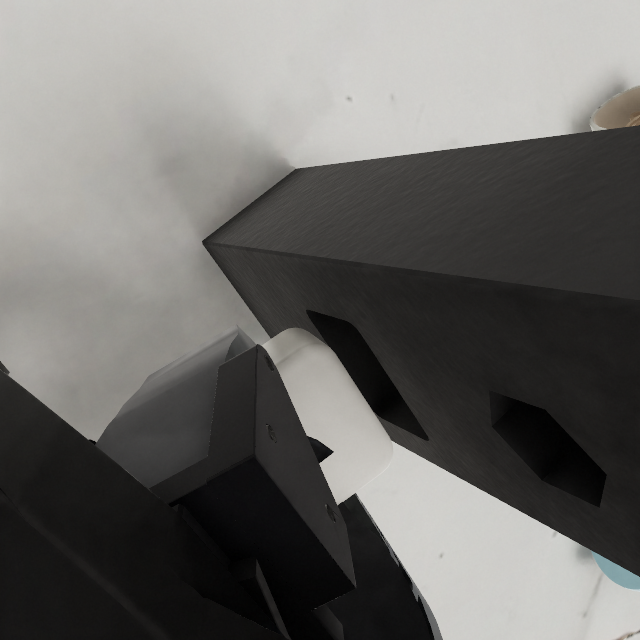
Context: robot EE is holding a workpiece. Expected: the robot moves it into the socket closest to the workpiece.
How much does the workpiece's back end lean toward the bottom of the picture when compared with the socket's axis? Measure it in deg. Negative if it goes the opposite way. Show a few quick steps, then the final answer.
Leading end at [350, 385]
10 mm back along its center line: [318, 408]
If it were straight, that would be at [322, 411]
The difference has a component of 4.6 px toward the top of the picture
At about 3.95 px/mm, that's 4.6 / 3.95 = 1.2 mm
Its back end leans asin(1.2 / 10) = 7° that way, so its leading end points toward the bottom of the picture
Answer: -7
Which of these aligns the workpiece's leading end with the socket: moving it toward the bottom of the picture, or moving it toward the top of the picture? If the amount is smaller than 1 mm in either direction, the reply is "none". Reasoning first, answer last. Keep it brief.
Leading end at [350, 385], socket at [366, 374]
Gap along the axis ≈ 5.2 mm
Pushed straight in, it lands at [365, 372]
Its miss has a component of 2.3 px toward the top of the picture
Scale that way ≈ 3.87 px/mm
Offset = 2.3 / 3.87 = 0.6 mm
Answer: none
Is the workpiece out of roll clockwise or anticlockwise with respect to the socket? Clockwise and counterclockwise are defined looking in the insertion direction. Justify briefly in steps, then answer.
Across its leading end, its midline runs from [315, 332] to [383, 436]
Matched to the socket, that would run from [317, 333] to [380, 433]
So it's rolled about 6° anticlockwise
Answer: anticlockwise
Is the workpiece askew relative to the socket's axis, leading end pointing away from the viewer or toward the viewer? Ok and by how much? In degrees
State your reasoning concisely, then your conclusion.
Leading end at [350, 385]
10 mm back along its center line: [318, 408]
If it were straight, that would be at [322, 411]
The difference has a component of 1.0 px away from the viewer
At about 0.73 px/mm, that's 1.0 / 0.73 = 1.4 mm
Its back end leans asin(1.4 / 10) = 8° that way, so its leading end points toward the viewer
Answer: toward, 8 deg
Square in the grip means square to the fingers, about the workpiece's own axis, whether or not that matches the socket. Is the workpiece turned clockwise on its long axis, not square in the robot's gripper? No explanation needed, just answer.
no
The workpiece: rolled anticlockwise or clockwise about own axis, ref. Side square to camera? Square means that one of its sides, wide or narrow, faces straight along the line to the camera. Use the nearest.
clockwise
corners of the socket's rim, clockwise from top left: [302, 307], [353, 323], [433, 444], [376, 415]
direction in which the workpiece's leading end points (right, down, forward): [0.81, -0.57, 0.12]
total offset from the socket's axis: 0.9 mm
